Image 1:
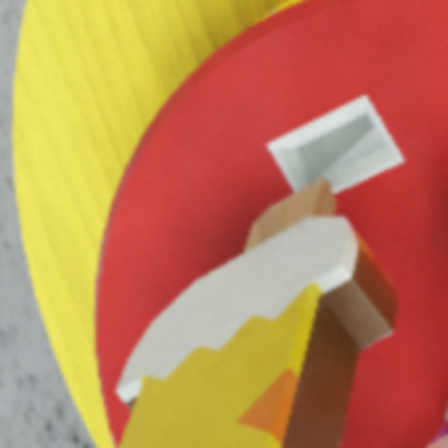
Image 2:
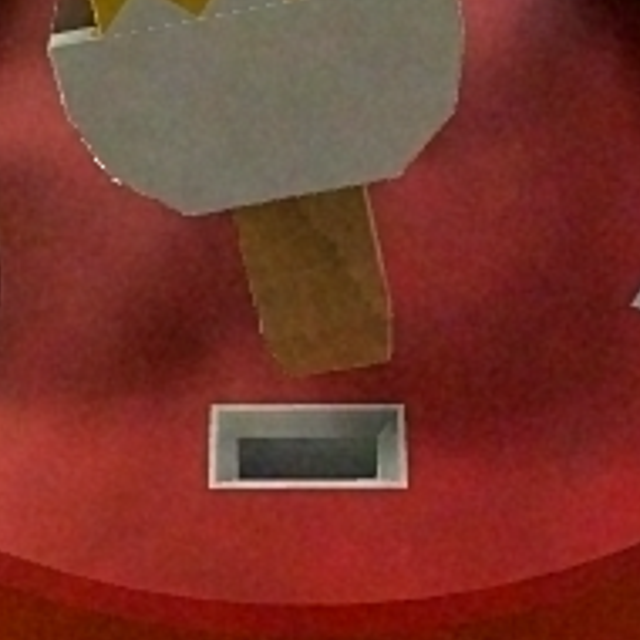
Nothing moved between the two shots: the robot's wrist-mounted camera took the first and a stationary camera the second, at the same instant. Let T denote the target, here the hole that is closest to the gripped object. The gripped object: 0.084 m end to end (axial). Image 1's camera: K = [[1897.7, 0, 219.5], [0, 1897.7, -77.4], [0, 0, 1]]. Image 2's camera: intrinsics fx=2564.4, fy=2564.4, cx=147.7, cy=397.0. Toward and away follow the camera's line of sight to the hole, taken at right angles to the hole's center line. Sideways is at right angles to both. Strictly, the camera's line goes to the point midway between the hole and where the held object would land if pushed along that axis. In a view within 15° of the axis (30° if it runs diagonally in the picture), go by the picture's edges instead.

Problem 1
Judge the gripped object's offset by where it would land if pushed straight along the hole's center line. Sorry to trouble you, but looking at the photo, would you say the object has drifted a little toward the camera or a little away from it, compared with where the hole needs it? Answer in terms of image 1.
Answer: away
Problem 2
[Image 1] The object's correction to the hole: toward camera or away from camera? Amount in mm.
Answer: Toward camera, 3 mm.
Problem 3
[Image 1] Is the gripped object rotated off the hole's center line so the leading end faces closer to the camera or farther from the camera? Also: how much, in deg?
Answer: farther, 8°
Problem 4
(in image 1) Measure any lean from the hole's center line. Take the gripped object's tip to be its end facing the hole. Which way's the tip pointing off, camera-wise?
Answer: Away from the camera.
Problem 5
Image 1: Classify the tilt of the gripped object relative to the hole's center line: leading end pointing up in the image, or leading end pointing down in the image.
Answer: up
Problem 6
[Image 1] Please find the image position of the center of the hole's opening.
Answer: x=334, y=152
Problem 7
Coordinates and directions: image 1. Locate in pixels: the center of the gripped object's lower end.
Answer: x=299, y=196
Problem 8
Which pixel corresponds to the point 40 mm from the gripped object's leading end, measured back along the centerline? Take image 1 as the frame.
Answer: x=231, y=430
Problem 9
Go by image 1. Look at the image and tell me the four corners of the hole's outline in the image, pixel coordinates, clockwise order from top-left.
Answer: x=279, y=149, x=363, y=107, x=391, y=155, x=306, y=196
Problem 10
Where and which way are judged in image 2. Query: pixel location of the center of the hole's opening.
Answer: x=307, y=445
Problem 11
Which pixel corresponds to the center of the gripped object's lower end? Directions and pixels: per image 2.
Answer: x=338, y=366
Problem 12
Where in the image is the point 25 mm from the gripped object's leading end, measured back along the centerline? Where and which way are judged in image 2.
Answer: x=263, y=50
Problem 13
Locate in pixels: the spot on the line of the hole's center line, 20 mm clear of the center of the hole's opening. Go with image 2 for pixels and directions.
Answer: x=306, y=243
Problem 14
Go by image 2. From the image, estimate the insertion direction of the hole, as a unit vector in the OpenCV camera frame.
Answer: [0.05, 0.68, 0.73]
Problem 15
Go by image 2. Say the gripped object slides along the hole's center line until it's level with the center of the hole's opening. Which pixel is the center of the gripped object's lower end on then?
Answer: x=338, y=429
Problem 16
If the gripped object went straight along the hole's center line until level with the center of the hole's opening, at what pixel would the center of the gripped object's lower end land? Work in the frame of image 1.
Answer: x=326, y=172
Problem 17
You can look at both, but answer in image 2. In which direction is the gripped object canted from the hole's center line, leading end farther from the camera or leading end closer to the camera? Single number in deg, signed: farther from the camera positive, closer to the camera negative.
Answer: -13
